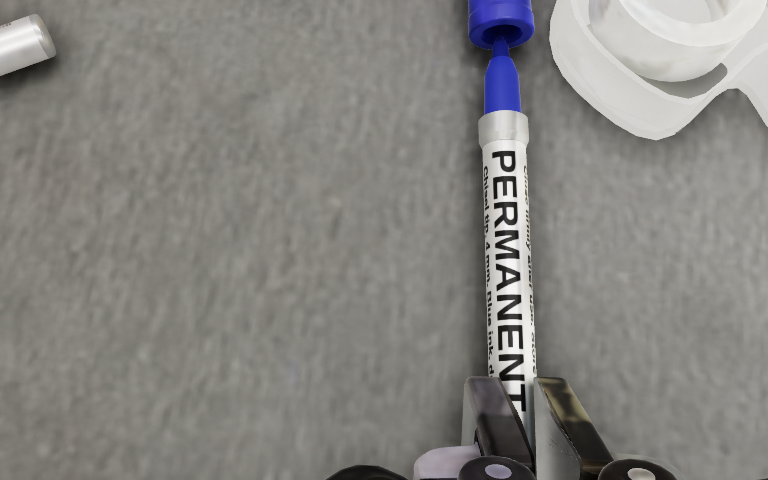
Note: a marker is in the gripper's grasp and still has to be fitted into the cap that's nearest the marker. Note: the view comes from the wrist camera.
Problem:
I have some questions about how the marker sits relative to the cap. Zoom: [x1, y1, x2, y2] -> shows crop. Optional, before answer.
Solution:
[410, 0, 580, 170]
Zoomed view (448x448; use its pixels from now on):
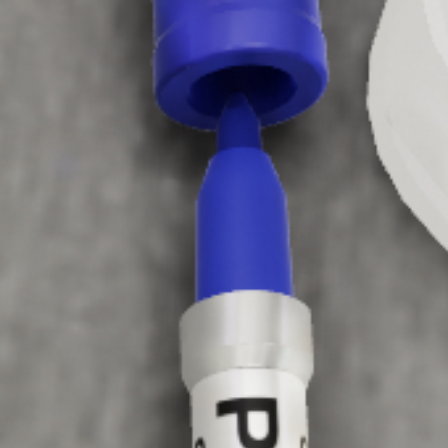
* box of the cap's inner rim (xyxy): [189, 66, 293, 117]
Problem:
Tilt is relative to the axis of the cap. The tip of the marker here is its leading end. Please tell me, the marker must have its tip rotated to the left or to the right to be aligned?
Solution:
To the left.
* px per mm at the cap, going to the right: 11.0
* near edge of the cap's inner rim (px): (239, 67)
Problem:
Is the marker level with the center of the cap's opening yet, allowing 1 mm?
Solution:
yes
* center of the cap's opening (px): (241, 92)
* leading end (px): (237, 96)
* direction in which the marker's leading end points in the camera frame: [0.01, -0.95, 0.32]
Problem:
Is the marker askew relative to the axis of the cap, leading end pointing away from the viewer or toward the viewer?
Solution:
away
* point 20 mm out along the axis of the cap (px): (255, 293)
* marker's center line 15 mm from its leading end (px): (242, 241)
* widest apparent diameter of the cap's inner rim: 104 px
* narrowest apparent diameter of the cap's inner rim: 50 px
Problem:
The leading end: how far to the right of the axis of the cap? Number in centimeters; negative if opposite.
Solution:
-0.04
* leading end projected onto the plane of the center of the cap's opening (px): (236, 92)
